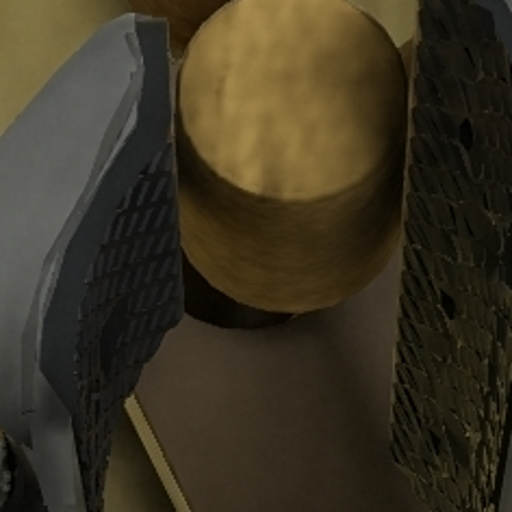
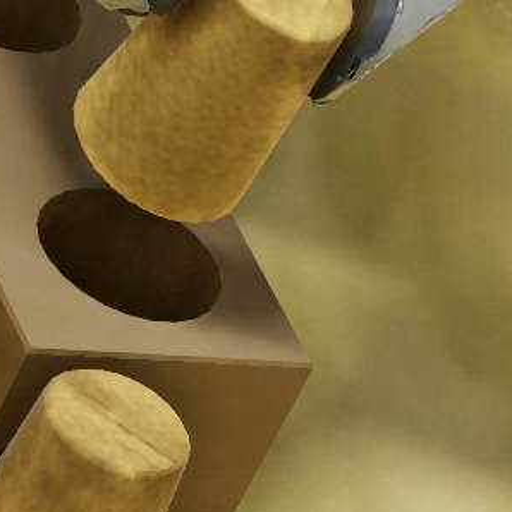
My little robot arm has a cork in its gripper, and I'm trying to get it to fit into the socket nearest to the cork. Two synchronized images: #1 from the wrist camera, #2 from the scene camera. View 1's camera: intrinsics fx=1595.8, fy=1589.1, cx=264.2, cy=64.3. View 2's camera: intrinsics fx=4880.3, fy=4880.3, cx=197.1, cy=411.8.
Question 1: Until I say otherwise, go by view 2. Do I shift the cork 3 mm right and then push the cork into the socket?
Not yet. Swing the cork's back end 9° left and 6° farther from the camera, pivoting on its lower end. Then make that move, and slide it straight in.
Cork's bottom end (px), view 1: x=289, y=196
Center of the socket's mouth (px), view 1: x=243, y=215
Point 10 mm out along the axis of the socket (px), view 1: x=254, y=200
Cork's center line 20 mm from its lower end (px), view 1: x=291, y=131
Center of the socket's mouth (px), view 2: x=129, y=254
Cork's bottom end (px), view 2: x=156, y=150
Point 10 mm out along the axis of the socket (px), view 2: x=161, y=190
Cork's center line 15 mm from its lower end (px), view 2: x=219, y=67
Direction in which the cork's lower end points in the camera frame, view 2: [-0.49, 0.59, 0.64]
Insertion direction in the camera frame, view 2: [-0.38, 0.72, 0.57]
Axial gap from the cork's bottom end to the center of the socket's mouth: 15 mm
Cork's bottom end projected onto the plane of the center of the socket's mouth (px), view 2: x=108, y=245
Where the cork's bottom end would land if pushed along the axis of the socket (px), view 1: x=269, y=217
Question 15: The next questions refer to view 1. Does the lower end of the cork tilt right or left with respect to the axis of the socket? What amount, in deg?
7° right
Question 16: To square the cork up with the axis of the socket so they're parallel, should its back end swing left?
No
